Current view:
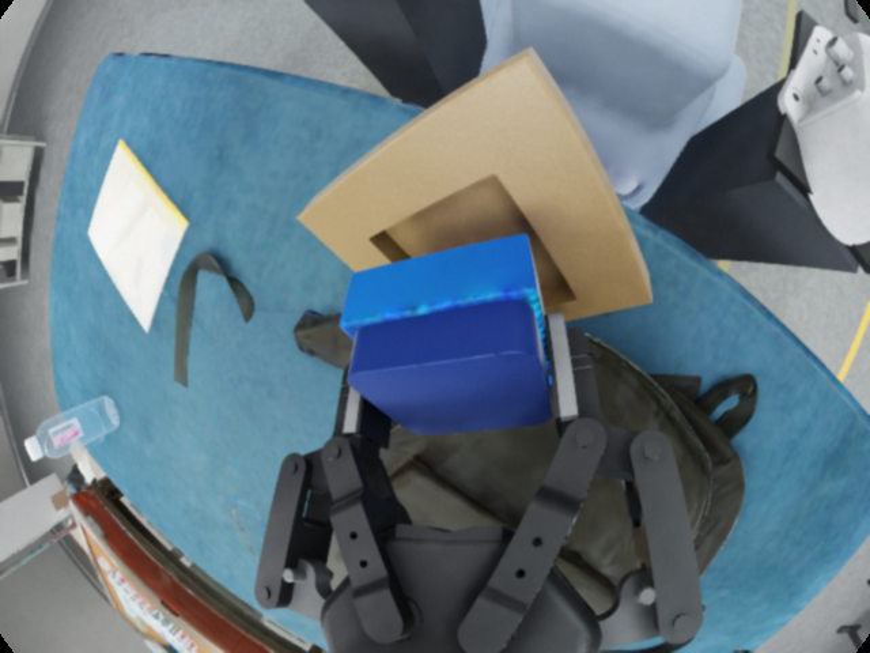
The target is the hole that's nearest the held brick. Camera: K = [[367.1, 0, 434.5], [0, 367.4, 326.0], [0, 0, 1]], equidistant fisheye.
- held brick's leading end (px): (461, 307)
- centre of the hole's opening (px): (472, 267)
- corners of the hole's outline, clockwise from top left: (368, 239), (494, 172), (577, 299), (457, 328)
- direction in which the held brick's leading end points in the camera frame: [0.05, -0.83, 0.56]
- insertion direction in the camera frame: [0.29, -0.79, 0.54]
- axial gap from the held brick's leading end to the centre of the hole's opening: 22.4 mm
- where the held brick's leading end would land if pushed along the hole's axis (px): (473, 267)
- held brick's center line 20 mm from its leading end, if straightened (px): (447, 349)

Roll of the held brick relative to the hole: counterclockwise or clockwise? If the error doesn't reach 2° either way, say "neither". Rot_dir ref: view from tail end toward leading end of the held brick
clockwise

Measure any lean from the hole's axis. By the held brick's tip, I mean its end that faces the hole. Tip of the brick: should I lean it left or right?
Right.

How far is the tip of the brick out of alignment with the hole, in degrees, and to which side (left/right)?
14 degrees, left

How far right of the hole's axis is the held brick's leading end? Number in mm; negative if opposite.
0.7
